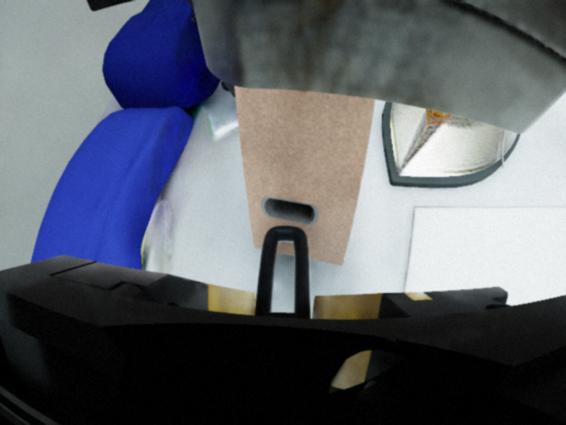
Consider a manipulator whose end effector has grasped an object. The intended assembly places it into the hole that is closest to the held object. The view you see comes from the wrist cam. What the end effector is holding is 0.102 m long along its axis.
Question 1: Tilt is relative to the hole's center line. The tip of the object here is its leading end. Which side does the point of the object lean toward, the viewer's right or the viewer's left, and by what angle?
The viewer's left, 15°

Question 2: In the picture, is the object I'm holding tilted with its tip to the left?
Yes

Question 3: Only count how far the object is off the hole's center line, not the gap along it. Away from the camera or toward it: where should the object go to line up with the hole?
Toward it

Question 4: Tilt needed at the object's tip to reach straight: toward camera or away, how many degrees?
Away, 6°
